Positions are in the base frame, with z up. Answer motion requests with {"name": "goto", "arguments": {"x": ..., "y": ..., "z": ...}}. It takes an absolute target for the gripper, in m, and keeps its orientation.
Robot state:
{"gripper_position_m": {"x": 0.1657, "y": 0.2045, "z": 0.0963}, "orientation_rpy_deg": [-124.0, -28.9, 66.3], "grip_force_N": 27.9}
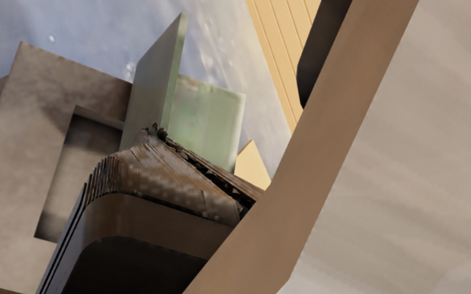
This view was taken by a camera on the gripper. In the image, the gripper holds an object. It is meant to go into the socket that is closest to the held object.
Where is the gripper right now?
{"x": 0.1657, "y": 0.2045, "z": 0.0963}
